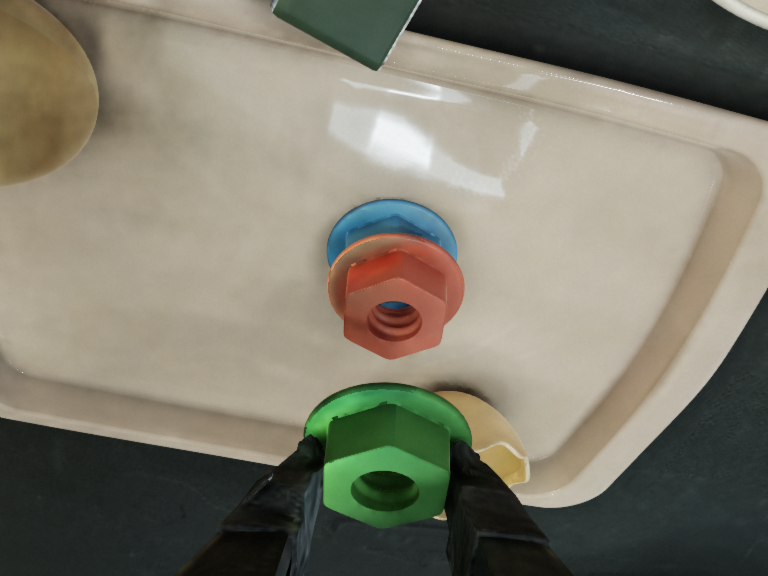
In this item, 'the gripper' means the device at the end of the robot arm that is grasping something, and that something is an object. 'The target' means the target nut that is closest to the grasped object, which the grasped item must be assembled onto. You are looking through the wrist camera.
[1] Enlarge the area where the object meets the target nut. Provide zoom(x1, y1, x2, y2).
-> zoom(160, 170, 500, 510)
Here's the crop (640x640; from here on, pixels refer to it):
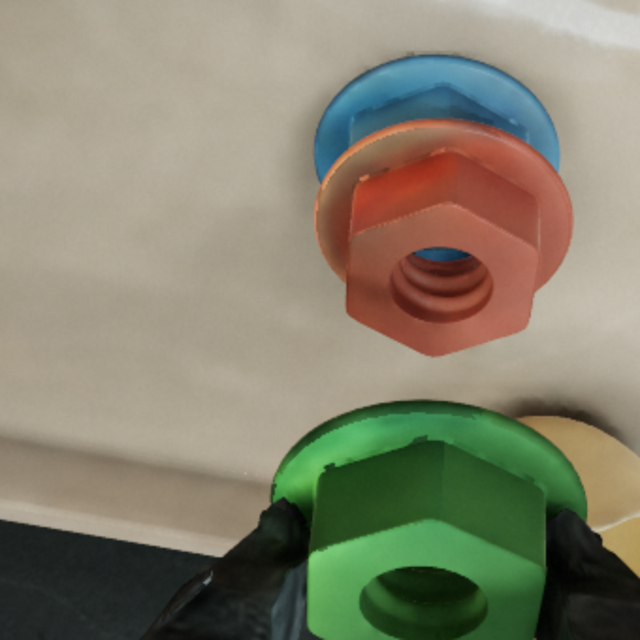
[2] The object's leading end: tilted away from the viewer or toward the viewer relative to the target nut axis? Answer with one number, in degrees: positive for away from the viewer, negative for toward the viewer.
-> 1
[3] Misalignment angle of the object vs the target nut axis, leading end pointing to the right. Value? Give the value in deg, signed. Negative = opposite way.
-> 0
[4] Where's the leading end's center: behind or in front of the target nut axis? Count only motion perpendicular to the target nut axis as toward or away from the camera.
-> behind
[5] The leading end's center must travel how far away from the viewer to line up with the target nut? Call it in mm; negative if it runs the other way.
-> -2.1
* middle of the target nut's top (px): (440, 286)
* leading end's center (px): (428, 502)
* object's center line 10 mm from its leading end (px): (424, 579)
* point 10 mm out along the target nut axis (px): (438, 343)
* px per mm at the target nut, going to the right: 7.9
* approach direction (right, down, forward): [0.04, -0.65, 0.76]
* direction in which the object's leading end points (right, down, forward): [0.04, -0.64, 0.77]
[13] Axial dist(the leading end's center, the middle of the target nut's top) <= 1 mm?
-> no
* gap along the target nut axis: 32.3 mm
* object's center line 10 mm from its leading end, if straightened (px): (425, 580)
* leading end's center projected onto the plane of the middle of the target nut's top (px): (437, 299)
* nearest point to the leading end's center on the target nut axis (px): (431, 490)
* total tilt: 1°
